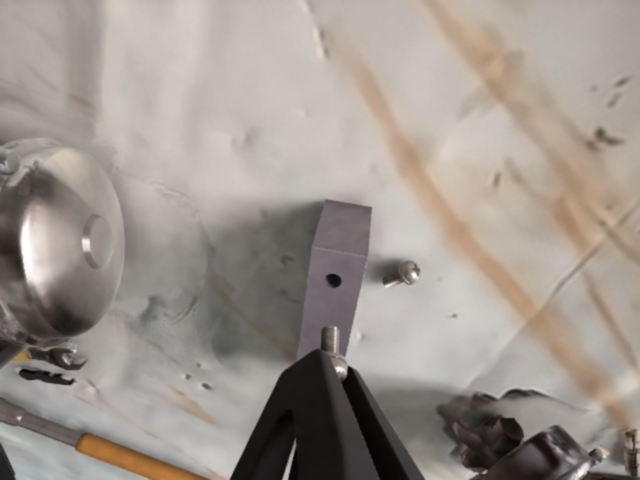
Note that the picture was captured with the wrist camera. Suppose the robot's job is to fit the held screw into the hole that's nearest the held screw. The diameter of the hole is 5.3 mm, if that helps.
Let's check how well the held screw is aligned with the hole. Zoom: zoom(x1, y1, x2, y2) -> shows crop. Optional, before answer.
zoom(250, 230, 400, 380)
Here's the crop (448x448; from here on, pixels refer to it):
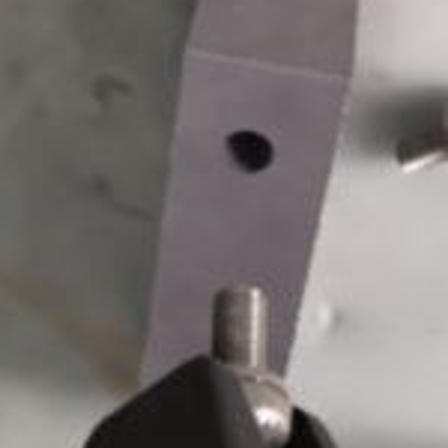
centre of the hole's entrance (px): (247, 151)
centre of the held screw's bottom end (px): (239, 298)
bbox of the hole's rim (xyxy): [221, 130, 273, 172]
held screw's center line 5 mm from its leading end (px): (238, 345)
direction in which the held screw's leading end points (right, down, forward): [0.04, -0.63, 0.77]
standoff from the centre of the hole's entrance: 0.0205 m
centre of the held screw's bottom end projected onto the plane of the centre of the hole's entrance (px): (264, 156)
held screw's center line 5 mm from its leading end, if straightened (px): (232, 340)
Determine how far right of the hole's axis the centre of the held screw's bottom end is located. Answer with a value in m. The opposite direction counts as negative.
0.0018
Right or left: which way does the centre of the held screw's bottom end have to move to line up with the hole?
left
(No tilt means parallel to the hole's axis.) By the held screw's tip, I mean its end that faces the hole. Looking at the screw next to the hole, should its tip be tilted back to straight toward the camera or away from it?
Its tip should be tilted back away from the camera.
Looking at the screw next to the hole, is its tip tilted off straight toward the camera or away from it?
Its tip is tilted off toward the camera.
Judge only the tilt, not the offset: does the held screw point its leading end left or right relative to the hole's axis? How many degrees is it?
left, 6.6°
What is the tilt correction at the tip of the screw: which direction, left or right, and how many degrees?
Right, 6.6°
